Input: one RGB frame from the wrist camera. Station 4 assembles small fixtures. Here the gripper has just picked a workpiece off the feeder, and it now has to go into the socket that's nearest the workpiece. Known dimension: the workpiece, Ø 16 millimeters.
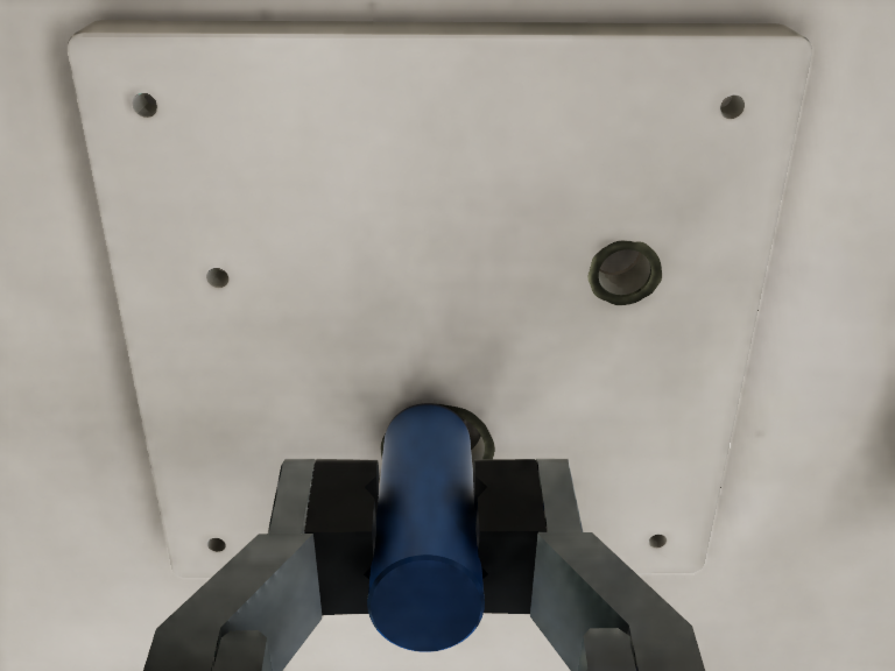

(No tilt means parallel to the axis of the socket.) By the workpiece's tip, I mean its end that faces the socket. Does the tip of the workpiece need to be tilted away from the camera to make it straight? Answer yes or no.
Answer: no
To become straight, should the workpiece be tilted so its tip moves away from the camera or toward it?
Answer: It should be tilted so its tip moves toward the camera.
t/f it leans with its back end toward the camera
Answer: true
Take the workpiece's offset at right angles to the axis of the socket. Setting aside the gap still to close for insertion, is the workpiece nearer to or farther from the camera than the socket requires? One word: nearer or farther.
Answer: nearer
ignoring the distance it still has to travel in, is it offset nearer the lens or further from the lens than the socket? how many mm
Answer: nearer the lens, 3.8 mm
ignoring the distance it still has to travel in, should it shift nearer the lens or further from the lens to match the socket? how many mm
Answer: further from the lens, 3.8 mm
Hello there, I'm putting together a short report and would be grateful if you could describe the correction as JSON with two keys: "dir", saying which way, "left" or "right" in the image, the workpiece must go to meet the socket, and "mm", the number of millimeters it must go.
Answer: {"dir": "right", "mm": 2.0}
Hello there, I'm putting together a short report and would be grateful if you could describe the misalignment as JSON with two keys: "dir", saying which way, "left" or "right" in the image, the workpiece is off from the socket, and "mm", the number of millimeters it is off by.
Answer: {"dir": "left", "mm": 2.0}
